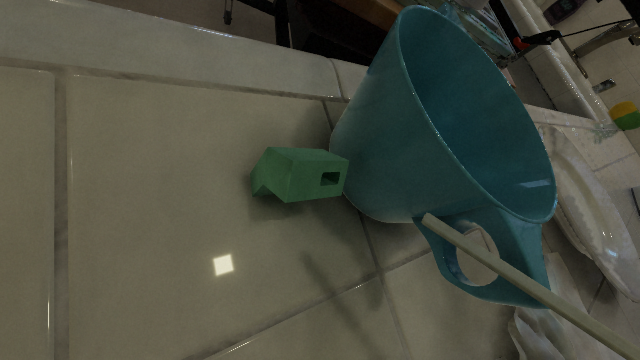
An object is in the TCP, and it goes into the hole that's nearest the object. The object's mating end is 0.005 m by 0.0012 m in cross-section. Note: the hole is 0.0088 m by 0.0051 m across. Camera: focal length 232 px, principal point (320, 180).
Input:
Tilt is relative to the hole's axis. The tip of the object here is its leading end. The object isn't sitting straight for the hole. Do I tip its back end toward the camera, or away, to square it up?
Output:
Toward
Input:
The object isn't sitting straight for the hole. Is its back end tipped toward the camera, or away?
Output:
Away
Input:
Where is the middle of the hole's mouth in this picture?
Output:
(330, 178)
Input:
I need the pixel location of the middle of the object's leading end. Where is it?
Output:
(423, 217)
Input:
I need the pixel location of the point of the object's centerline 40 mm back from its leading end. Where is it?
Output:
(607, 338)
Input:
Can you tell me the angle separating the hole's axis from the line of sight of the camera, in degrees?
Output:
47°
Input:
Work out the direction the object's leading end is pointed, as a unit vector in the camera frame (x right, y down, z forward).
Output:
[-0.77, -0.55, 0.32]
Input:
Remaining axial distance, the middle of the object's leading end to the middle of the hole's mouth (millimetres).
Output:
34.5 mm
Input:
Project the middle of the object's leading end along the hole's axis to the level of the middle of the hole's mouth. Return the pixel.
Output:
(335, 172)
